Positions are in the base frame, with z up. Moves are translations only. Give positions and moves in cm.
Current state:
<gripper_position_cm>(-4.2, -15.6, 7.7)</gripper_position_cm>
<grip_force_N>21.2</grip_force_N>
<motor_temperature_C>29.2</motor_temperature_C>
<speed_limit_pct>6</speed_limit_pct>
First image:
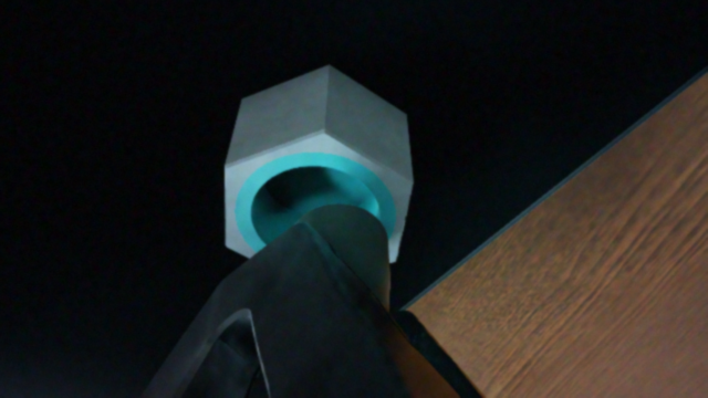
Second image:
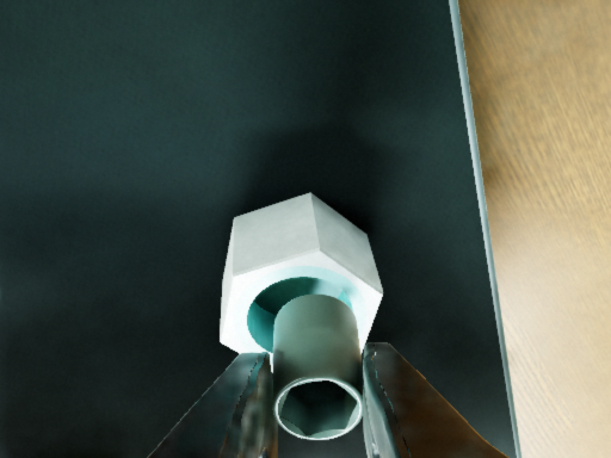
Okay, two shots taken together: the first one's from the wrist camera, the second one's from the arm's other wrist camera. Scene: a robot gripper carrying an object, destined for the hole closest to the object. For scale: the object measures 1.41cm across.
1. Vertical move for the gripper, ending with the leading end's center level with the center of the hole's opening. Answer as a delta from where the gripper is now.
(0.0, 0.0, -0.5)
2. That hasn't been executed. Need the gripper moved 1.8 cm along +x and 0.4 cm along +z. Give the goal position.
(-2.4, -15.6, 8.1)
